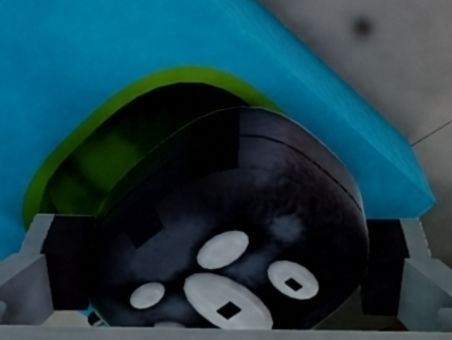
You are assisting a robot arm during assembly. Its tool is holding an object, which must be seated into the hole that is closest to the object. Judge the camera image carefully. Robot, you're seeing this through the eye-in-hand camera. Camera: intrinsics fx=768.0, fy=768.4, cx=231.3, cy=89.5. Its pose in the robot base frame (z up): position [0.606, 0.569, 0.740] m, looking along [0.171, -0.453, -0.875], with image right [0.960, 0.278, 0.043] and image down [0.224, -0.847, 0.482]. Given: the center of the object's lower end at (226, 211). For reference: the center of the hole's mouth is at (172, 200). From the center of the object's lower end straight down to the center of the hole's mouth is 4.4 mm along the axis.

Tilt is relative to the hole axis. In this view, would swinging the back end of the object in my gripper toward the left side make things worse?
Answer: Yes
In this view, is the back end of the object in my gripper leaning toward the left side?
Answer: Yes
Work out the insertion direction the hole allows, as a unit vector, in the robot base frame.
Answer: [0.00, 0.00, -1.00]
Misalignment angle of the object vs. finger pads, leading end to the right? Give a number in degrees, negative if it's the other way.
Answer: 0
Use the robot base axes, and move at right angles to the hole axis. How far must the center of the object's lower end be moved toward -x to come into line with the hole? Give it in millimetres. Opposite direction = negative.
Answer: 13.6
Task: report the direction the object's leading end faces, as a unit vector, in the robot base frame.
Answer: [0.05, 0.06, -1.00]
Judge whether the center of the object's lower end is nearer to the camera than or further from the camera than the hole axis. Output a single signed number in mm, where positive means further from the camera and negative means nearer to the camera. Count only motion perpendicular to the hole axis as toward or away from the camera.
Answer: 0.5
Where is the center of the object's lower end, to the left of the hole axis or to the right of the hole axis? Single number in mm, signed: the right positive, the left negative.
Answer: 14.0
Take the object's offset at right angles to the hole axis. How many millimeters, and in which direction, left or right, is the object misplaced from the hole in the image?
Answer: 14.0 mm, right
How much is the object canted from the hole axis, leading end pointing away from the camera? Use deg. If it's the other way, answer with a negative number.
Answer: -3
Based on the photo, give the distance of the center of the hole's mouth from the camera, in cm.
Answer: 20.3 cm
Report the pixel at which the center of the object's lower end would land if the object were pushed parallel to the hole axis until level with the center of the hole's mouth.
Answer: (226, 201)
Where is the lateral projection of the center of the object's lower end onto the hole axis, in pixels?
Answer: (172, 210)
